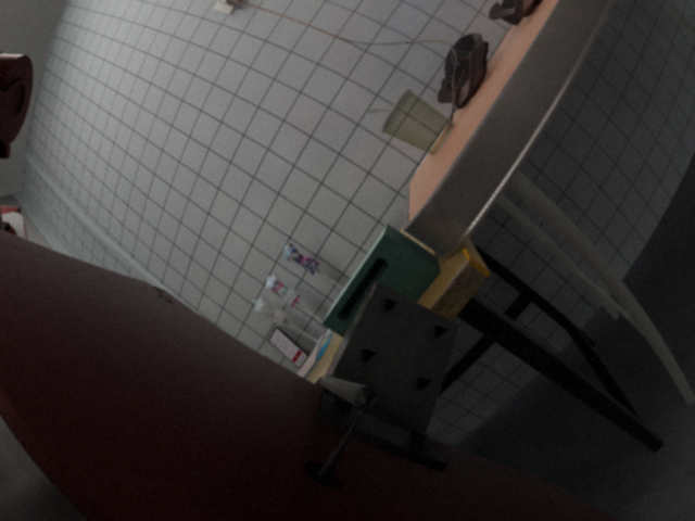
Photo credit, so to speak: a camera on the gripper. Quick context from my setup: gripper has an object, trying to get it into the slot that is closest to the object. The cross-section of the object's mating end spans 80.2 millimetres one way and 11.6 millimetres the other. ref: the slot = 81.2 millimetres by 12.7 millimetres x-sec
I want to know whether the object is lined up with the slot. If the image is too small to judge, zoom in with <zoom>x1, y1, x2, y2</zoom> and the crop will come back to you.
<zoom>280, 200, 450, 370</zoom>
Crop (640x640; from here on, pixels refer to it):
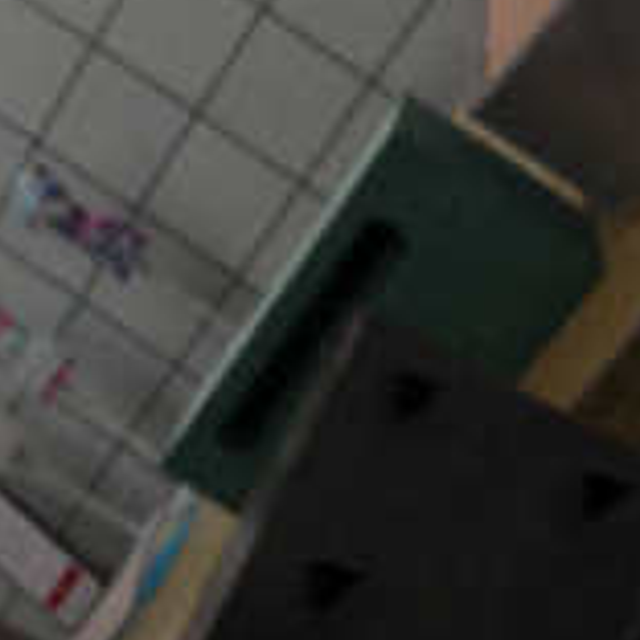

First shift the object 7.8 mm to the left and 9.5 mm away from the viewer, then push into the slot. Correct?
Not yet. That move goes the wrong way. Tilt the object's back end 11° away from the viewer, pivoting on its leading end. Roll it 6° clockwise, as seen from its back end. Shift the object 7.8 mm to the left and 9.5 mm toward the viewer. Then slide it straight in.
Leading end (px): (305, 446)
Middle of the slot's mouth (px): (308, 344)
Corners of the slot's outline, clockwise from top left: (372, 213), (413, 240), (250, 461), (212, 437)
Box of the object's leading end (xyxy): [225, 322, 389, 562]
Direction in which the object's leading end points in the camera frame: [0.15, -0.14, 0.98]
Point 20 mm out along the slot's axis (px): (295, 377)
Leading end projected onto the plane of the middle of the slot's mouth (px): (325, 383)
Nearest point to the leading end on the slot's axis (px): (285, 404)
